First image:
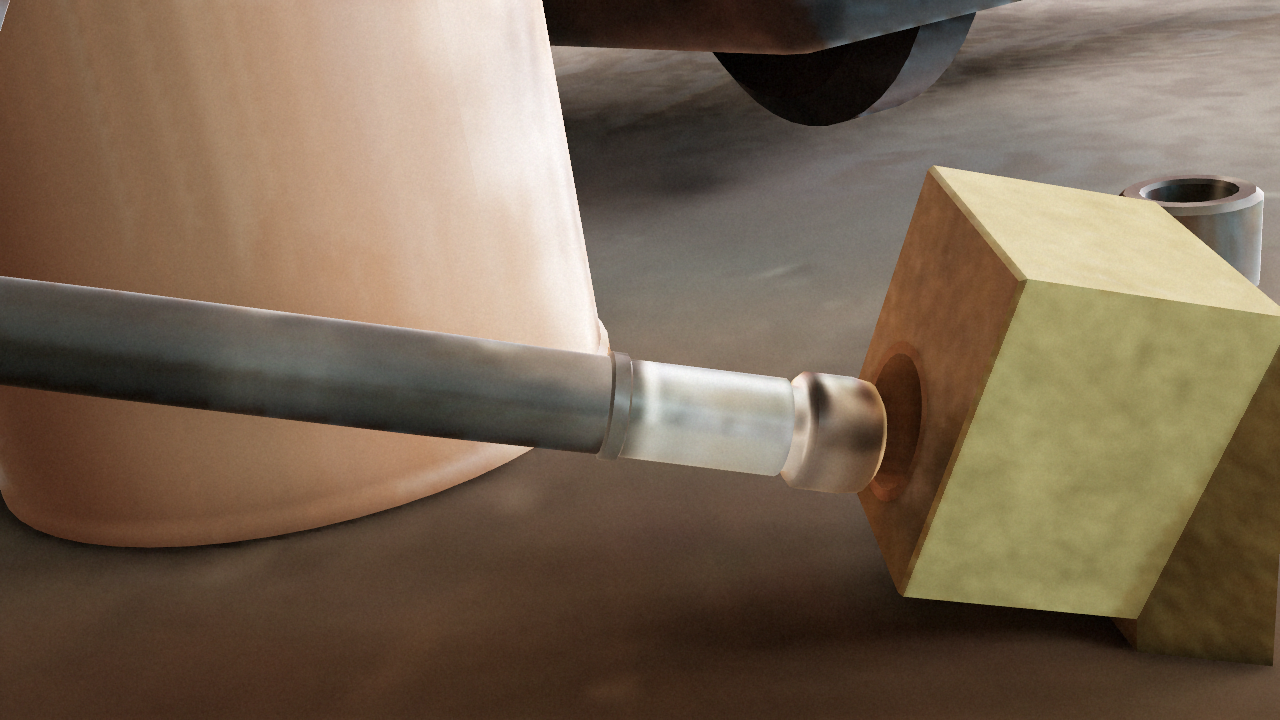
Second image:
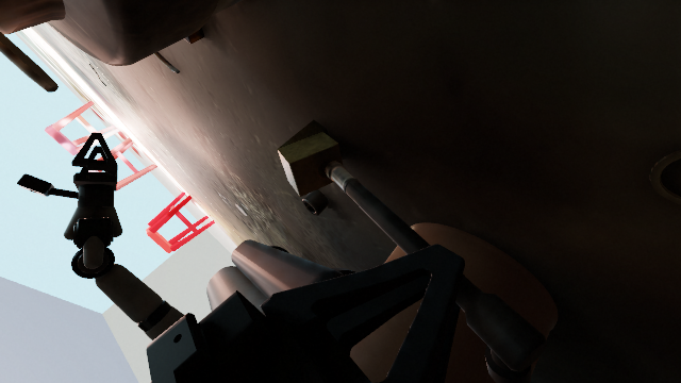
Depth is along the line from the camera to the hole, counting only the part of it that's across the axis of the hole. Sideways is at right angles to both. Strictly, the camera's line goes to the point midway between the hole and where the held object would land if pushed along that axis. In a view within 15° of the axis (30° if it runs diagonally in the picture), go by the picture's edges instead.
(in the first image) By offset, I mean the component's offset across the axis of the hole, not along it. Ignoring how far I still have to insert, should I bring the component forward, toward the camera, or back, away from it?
I should bring it forward.
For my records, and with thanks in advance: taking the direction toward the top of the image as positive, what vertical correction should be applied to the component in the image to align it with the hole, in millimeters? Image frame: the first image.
+2.3 mm
